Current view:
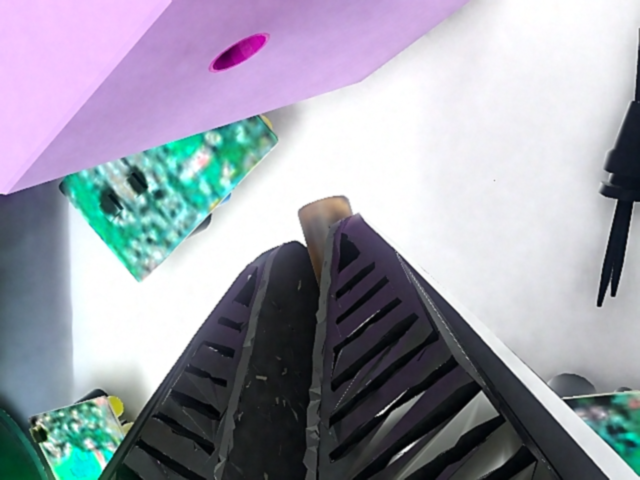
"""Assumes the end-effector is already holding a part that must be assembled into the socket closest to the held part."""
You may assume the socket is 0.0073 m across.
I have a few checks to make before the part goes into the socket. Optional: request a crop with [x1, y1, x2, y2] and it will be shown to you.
[140, 0, 420, 280]
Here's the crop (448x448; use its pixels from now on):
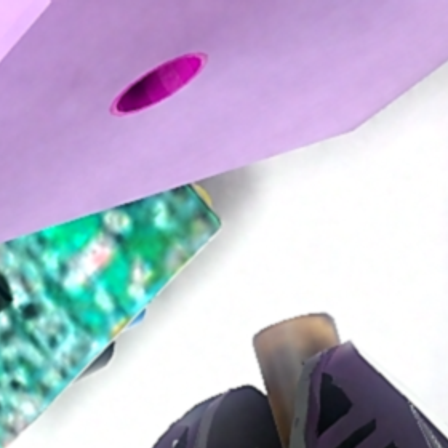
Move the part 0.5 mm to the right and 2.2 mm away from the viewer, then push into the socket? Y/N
No. That move goes the wrong way. Tilt the part's tail end 13 deg to the right and 12 deg away from the viewer, pivoting on its leading end. Shift the part 0.5 mm to the right and 2.2 mm toward the viewer. Then guide it straight in.
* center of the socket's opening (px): (159, 85)
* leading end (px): (291, 327)
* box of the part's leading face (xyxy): [250, 311, 332, 341]
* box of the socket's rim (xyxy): [115, 56, 201, 112]
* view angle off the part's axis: 78 deg
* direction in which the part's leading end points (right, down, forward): [-0.28, -0.95, 0.16]
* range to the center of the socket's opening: 8.2 cm
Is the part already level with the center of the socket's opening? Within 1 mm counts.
no
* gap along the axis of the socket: 20.6 mm
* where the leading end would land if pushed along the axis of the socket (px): (157, 95)
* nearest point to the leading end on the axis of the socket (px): (297, 323)
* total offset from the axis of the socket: 2.3 mm
